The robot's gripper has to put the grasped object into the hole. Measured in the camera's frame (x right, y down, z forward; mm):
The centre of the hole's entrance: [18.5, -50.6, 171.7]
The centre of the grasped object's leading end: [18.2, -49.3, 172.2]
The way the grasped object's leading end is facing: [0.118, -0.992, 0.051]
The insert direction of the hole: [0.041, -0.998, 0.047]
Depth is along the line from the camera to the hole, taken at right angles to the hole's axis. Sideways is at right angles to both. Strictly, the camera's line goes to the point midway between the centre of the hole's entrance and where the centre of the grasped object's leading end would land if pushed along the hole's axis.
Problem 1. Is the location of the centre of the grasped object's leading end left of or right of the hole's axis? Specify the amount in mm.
0 mm

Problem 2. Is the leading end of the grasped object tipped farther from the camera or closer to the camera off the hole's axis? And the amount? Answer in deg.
1° farther

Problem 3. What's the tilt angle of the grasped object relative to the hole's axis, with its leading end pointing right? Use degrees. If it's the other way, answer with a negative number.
4
